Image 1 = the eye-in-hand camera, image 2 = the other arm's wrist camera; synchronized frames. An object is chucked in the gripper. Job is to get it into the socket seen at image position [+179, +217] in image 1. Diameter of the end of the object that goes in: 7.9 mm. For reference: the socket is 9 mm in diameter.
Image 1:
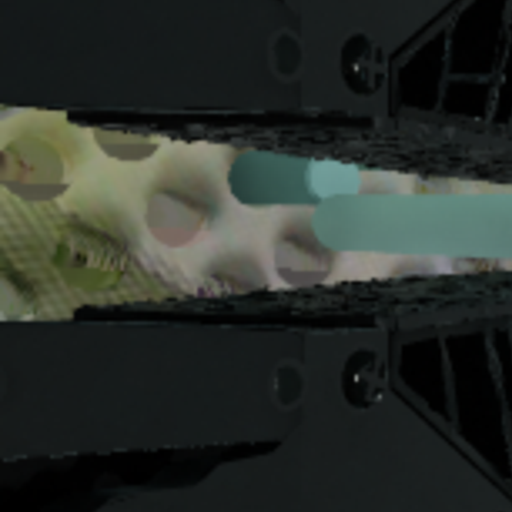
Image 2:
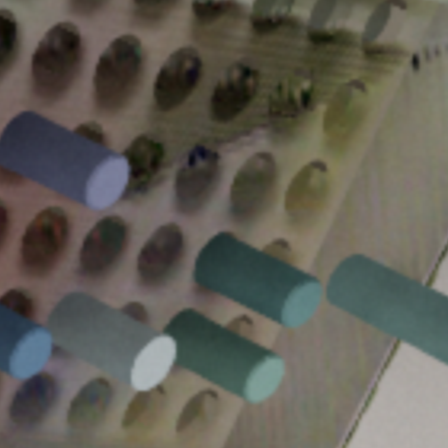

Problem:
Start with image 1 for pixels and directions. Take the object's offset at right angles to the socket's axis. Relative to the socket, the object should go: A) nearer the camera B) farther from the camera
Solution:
A

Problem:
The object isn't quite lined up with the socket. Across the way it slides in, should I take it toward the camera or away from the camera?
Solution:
toward
